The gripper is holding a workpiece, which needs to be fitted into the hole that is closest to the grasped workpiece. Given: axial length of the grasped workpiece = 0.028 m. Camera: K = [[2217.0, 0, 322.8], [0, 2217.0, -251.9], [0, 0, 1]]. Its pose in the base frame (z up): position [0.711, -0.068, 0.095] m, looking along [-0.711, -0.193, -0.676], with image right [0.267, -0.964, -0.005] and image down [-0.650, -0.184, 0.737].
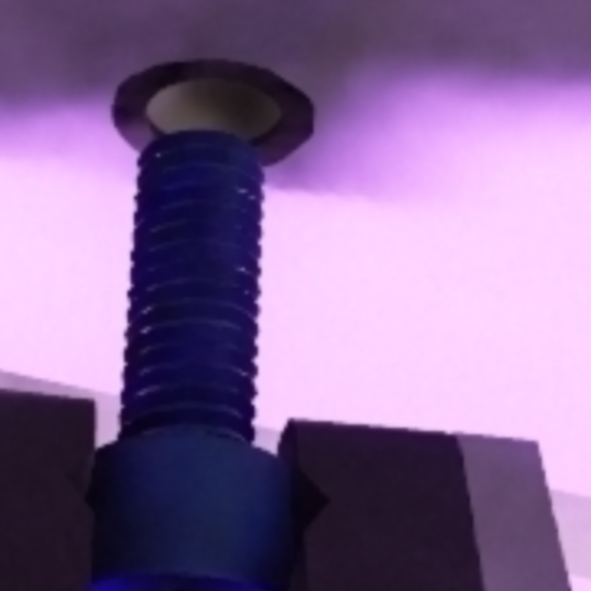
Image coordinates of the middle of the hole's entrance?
[213, 117]
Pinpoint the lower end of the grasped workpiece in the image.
[201, 161]
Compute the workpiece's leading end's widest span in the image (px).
128
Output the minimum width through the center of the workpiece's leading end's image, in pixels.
64
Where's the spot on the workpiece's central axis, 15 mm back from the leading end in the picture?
[189, 389]
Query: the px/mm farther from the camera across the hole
8.6
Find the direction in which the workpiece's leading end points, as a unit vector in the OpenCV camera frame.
[0.01, -0.76, 0.65]
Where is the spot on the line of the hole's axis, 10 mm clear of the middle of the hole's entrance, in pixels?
[206, 255]
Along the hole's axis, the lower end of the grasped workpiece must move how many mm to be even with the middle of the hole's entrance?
4.3 mm
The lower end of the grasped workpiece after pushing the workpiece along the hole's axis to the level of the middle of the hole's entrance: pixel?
[204, 103]
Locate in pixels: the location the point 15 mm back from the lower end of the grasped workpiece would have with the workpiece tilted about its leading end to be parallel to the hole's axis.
[190, 384]
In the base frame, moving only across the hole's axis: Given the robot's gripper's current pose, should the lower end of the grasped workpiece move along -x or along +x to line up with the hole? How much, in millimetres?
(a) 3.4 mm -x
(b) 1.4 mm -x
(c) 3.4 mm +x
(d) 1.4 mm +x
b
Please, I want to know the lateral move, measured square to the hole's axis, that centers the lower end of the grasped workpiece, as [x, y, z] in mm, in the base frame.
[-1.4, -0.9, 0.0]
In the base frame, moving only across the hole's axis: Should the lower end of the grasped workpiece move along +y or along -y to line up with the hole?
-y
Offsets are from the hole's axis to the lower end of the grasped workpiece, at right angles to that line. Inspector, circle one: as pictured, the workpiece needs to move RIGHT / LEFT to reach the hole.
Right
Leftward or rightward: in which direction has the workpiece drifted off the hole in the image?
Leftward
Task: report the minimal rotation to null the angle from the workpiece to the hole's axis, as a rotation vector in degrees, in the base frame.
[0, 2, 0]
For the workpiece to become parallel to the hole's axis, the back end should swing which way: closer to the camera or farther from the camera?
Closer
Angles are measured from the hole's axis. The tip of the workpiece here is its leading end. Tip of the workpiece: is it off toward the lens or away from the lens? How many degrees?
Toward the lens, 2°
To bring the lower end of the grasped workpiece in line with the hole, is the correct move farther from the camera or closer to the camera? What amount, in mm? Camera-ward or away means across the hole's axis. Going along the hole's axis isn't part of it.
1.5 mm farther
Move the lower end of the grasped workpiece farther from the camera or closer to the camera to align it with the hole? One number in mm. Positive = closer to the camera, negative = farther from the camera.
-1.5
